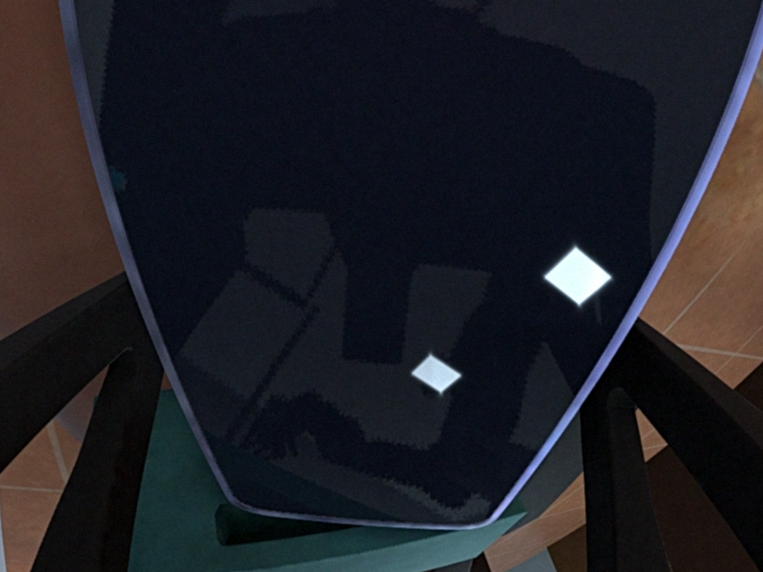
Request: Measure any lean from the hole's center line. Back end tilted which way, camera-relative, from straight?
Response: Toward the camera.
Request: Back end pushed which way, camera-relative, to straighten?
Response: Away from the camera.
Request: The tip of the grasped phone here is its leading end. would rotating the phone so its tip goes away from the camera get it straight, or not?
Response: no
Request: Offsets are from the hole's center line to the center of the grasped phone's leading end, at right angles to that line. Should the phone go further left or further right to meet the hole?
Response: left
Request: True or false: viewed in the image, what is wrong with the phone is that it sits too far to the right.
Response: True
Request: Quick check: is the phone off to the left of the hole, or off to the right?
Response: It's off to the right.
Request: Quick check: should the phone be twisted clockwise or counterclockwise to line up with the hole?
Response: counterclockwise
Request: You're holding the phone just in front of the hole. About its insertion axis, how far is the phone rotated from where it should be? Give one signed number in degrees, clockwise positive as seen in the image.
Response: +18°
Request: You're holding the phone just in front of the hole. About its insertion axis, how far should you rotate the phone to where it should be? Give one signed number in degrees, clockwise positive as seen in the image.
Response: -18°
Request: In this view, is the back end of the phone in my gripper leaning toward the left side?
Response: Yes
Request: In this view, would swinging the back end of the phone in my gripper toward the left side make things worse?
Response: Yes
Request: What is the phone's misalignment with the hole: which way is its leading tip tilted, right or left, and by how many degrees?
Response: Right, 5 degrees
